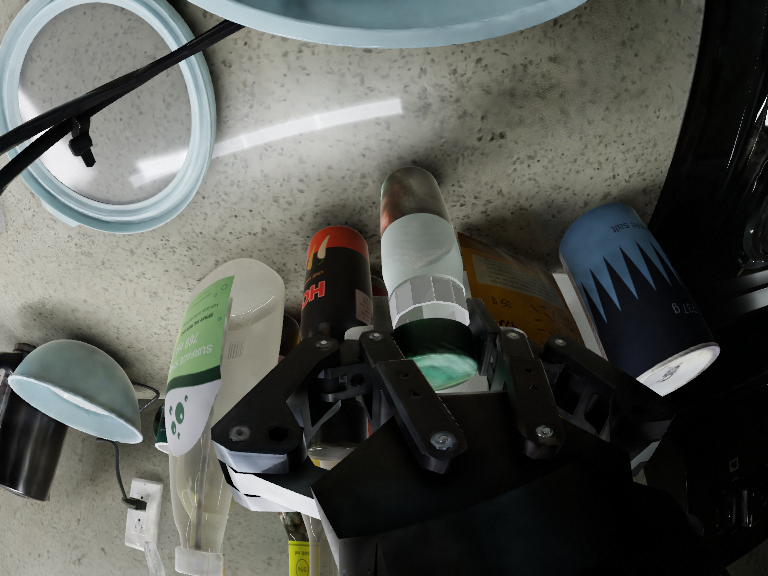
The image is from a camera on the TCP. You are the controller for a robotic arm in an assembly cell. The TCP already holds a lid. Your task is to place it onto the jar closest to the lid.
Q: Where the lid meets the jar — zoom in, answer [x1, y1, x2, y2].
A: [350, 250, 490, 390]
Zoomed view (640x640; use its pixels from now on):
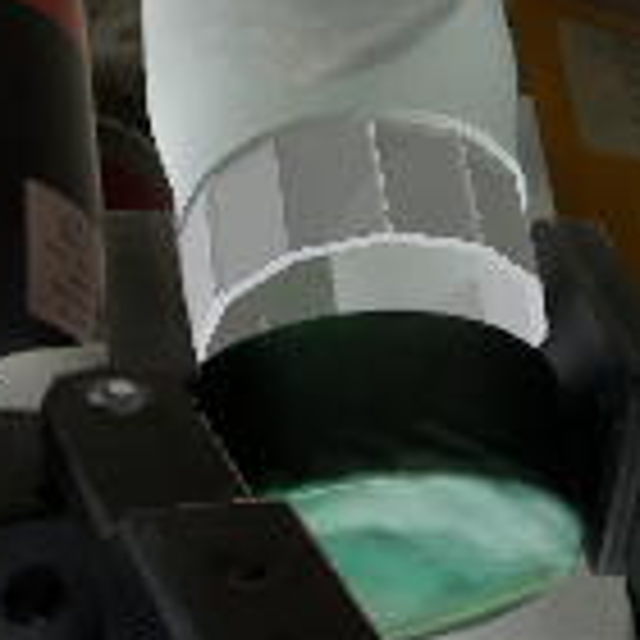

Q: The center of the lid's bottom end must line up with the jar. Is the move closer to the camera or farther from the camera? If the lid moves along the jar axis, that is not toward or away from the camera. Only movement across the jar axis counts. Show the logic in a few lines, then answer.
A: Leading end at [360, 419], jar at [371, 342]
Gap along the axis ≈ 4.9 mm
Pushed straight on, it lands at [355, 379]
Its miss has a component of 33.9 px farther from the camera
Scale that way ≈ 5.29 px/mm
Offset = 33.9 / 5.29 = 6.4 mm
Answer: closer
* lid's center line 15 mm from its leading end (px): [375, 553]
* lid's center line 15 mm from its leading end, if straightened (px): [378, 551]
